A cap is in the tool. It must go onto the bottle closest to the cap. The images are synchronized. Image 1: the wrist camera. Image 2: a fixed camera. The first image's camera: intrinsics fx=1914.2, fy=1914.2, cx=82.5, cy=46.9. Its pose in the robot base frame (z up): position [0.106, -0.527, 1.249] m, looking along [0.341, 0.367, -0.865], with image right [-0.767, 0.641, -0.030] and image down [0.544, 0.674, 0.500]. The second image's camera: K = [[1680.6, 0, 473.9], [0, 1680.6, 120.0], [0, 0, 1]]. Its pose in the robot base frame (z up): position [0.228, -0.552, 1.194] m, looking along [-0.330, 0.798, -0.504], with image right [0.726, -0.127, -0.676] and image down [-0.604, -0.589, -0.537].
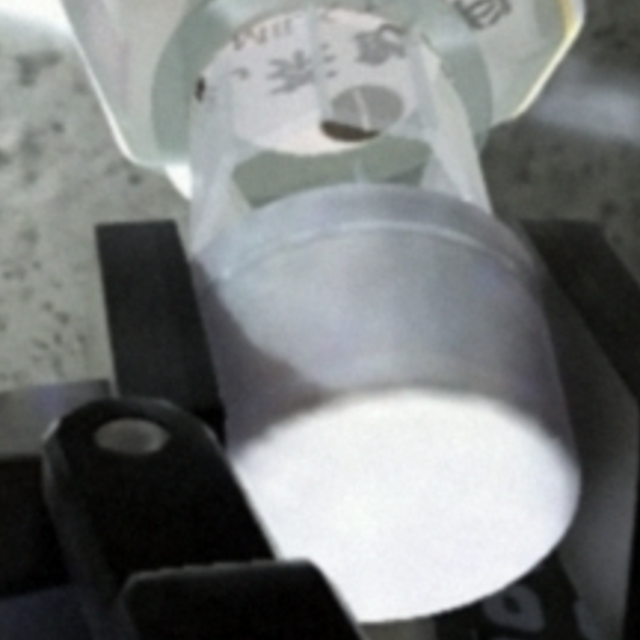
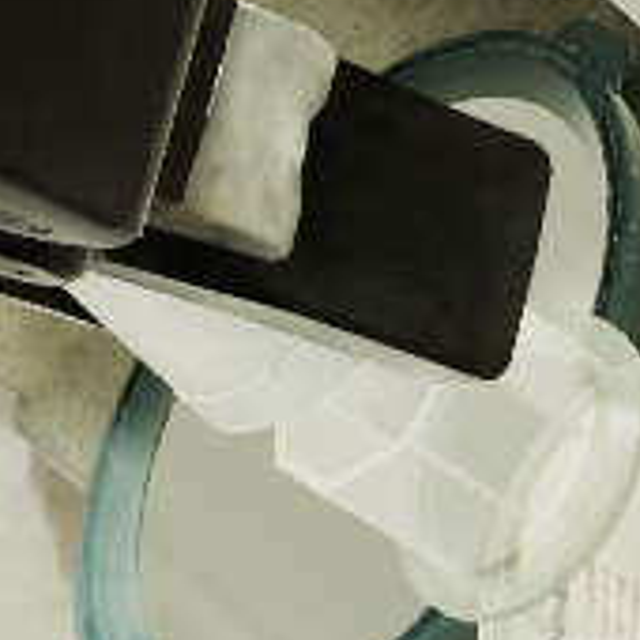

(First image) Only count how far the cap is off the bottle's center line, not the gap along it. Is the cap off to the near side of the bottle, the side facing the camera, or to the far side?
far
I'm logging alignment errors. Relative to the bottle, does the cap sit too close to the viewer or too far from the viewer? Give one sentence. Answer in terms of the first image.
It sits too far from the viewer.
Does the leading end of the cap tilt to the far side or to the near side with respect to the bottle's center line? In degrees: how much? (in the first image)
Near side, 12 degrees
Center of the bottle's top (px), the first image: [340, 233]
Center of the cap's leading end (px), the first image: [352, 306]
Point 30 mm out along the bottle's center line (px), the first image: [374, 466]
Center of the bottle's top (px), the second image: [367, 362]
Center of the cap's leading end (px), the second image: [330, 299]
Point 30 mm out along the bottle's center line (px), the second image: [117, 198]
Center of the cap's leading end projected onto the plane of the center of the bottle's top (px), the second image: [377, 331]
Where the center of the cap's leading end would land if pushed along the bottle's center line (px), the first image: [345, 263]
